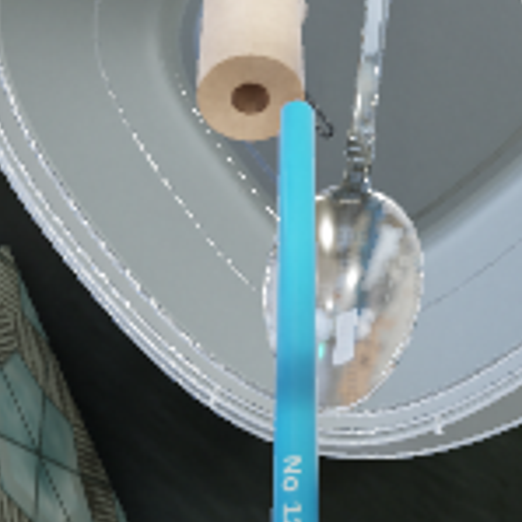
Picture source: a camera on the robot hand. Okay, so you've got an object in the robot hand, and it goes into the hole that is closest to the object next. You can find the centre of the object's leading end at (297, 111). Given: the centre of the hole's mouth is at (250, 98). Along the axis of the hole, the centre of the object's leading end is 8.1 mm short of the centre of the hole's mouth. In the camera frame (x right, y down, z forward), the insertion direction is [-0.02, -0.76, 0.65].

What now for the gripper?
Tilt the object's rear end 5° towards the camera, pivoting on its leading end. Move the object 10.0 mm left and 2.0 mm away from the camera. Then push it straight in.
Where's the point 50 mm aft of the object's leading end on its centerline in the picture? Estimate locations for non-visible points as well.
(296, 290)
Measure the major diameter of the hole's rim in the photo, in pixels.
39 px
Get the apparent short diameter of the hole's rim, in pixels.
32 px
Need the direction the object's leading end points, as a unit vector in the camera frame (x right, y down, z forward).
[0.00, -0.82, 0.57]
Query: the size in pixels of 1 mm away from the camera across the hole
3.8
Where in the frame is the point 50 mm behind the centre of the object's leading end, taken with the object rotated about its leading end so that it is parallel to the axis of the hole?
(303, 271)
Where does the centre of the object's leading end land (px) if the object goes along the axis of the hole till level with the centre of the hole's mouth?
(296, 90)
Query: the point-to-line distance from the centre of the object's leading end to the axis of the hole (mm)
10.2 mm
